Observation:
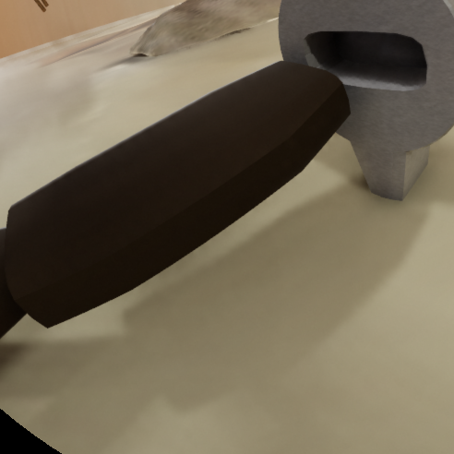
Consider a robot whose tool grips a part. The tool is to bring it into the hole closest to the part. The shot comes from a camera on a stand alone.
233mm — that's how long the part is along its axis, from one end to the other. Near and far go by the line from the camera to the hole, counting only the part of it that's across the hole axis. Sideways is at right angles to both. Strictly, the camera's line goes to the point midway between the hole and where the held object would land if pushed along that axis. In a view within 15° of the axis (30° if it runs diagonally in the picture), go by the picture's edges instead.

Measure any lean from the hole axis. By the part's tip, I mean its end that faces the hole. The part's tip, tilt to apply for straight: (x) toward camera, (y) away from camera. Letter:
y
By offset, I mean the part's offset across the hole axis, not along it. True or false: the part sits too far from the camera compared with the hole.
True
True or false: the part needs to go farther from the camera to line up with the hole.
False
